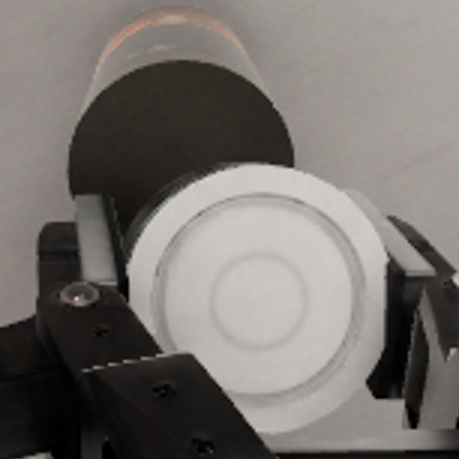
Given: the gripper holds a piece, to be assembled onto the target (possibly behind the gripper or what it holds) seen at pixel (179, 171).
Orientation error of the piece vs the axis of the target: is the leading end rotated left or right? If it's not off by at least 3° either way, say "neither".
Left
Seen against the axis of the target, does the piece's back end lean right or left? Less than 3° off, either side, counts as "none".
Right
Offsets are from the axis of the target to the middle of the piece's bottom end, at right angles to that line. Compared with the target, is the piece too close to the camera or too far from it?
Too far
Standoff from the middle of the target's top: 20.0 mm
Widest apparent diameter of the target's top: 228 px
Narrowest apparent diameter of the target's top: 213 px
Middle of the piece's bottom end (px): (237, 286)
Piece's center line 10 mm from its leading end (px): (254, 298)
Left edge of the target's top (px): (67, 187)
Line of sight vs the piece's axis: 17°
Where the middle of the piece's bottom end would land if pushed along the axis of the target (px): (229, 242)
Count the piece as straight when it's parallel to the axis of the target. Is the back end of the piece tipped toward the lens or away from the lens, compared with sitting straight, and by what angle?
Toward the lens, 12°
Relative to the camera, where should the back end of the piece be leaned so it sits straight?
Away from the camera
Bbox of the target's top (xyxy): [68, 60, 293, 274]
